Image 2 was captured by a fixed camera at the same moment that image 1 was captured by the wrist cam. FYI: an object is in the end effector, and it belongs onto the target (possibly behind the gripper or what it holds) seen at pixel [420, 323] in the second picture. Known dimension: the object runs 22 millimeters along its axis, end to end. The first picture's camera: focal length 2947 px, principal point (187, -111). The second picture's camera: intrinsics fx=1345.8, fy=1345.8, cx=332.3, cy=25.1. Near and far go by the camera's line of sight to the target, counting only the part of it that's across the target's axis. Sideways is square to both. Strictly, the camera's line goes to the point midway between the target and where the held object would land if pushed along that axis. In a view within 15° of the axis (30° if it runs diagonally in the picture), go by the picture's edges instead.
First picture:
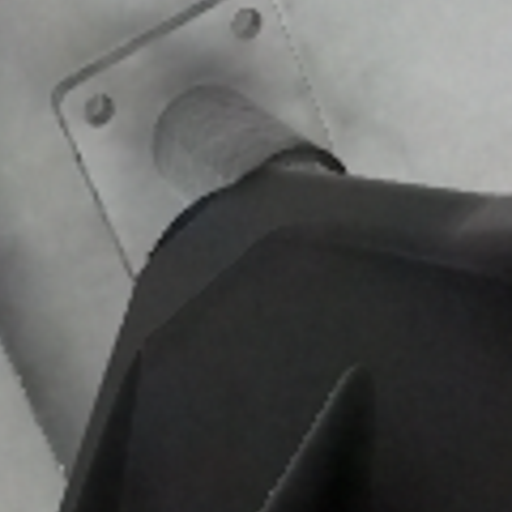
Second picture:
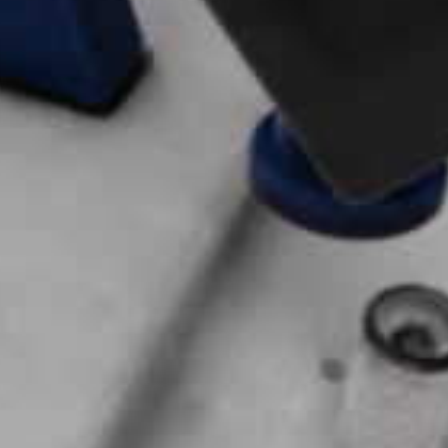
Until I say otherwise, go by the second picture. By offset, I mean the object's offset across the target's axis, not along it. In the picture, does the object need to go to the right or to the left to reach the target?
It needs to go to the right.
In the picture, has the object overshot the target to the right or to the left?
It has overshot to the left.
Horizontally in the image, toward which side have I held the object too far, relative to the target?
The left.
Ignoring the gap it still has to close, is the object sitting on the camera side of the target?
No
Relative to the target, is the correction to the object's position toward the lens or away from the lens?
Toward the lens
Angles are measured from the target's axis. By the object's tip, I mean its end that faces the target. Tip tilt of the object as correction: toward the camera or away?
As correction, the tip should be tilted 8° away from the camera.
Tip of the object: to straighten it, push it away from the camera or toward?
Away
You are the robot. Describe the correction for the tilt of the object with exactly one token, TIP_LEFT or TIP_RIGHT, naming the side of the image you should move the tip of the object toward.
TIP_LEFT
